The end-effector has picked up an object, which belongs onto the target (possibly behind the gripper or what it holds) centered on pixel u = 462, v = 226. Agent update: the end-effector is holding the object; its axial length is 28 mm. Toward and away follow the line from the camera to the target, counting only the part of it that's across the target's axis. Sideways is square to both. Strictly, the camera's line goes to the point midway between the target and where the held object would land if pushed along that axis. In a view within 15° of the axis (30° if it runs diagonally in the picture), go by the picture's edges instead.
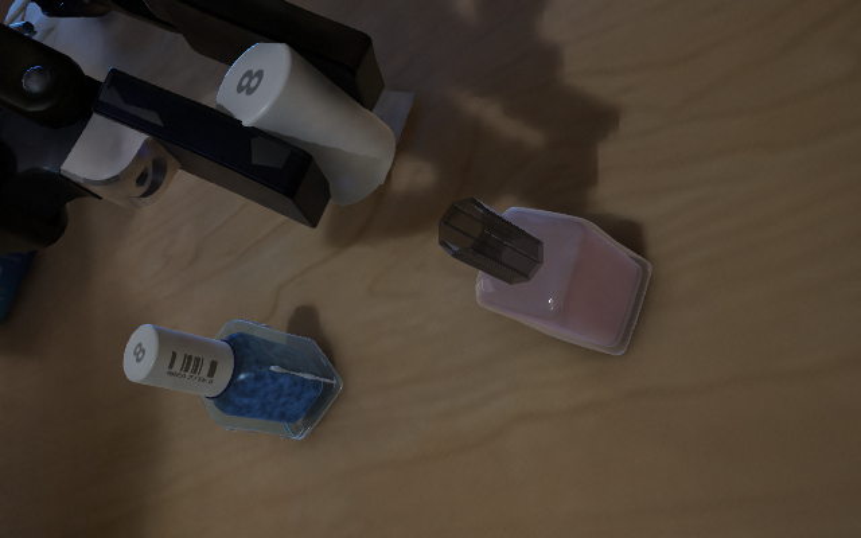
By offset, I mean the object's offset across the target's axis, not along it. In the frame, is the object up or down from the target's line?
It's up from the line in the frame.
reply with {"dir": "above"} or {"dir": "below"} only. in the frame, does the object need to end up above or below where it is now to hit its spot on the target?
{"dir": "below"}
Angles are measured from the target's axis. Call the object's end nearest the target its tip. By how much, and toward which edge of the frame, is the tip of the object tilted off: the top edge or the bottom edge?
6° toward the bottom edge
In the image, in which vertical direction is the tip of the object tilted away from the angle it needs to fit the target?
Down
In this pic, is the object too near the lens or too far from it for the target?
Too far
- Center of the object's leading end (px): (358, 163)
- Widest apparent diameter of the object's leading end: 94 px
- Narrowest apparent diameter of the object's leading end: 59 px
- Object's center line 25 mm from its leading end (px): (261, 90)
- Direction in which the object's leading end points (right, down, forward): [0.57, 0.38, 0.73]
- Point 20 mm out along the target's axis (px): (402, 194)
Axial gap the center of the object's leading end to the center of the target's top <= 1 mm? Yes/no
No
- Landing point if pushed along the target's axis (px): (451, 214)
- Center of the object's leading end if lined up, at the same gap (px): (368, 176)
